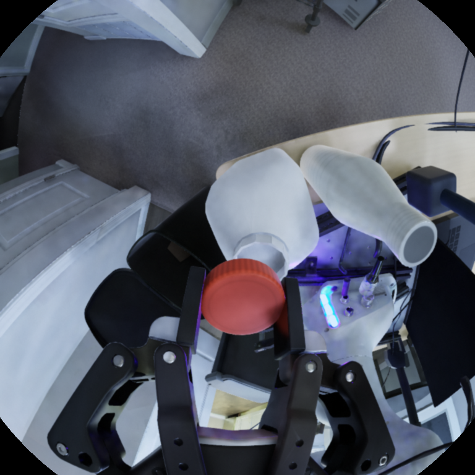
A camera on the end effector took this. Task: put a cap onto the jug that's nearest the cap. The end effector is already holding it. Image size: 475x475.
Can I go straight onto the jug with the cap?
No. Swing the cap's tail end 9° left and 7° farther from the camera, pivoting on its leading end. Move the cap 8.3 mm right. Then slide it straight on.
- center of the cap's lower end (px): x=241, y=291
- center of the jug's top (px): x=260, y=266
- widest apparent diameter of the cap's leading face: 78 px
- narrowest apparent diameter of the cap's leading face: 62 px
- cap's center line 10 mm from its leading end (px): x=242, y=304
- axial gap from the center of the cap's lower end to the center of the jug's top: 22.7 mm
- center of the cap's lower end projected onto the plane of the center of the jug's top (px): x=246, y=265
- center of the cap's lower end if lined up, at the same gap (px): x=258, y=293
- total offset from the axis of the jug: 8.3 mm
